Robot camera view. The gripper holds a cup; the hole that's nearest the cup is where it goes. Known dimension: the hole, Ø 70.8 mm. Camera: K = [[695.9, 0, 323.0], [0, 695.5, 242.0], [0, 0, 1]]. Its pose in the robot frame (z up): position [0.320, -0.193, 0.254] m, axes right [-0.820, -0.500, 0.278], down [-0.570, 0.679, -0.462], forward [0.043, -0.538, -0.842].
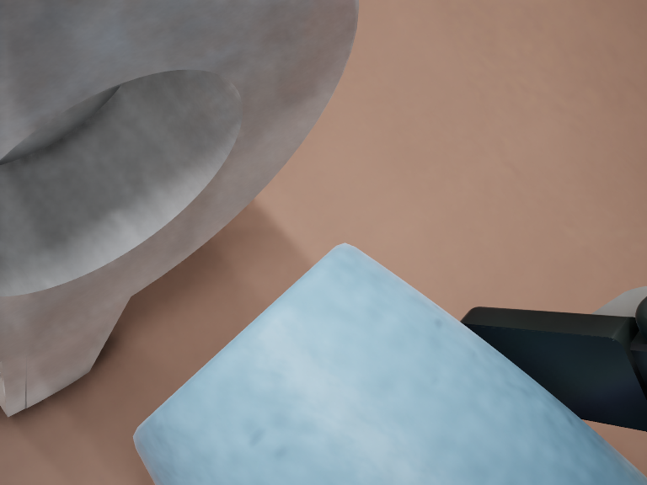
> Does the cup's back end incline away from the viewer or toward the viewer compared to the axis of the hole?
Away
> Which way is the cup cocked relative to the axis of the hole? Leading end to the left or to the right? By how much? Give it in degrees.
Left, 5 degrees
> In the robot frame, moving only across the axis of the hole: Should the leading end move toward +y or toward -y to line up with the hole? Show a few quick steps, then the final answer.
Move to the right ≈ -3.5 mm, along [-0.30, -0.89, 0.34]
Move away from the viewer ≈ 13.2 mm, along [-0.11, -0.32, -0.94]
y: -3.5 × -0.89 + 13.2 × -0.32 = -1.1 mm
Final answer: -y
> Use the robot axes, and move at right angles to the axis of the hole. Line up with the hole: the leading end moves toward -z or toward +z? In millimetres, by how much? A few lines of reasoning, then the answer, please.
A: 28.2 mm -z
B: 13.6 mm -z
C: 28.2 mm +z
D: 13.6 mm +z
Move to the right ≈ -3.5 mm, along [-0.30, -0.89, 0.34]
Move away from the viewer ≈ 13.2 mm, along [-0.11, -0.32, -0.94]
z: -3.5 × 0.34 + 13.2 × -0.94 = -13.6 mm
Final answer: B
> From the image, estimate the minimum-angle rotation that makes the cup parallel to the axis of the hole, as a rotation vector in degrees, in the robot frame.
[2, 8, -8]
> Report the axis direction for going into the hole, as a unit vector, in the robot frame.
[0.95, -0.31, 0.00]
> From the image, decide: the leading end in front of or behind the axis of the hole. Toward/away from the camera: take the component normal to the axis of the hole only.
In front
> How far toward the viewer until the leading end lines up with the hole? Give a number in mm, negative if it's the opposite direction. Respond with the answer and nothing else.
-13.2
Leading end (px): x=240, y=333
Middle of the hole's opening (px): x=110, y=192
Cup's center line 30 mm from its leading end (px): x=348, y=453
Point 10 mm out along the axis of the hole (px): x=136, y=226
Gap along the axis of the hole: 44.7 mm
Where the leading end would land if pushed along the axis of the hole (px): x=106, y=159
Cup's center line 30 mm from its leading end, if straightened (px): x=340, y=465
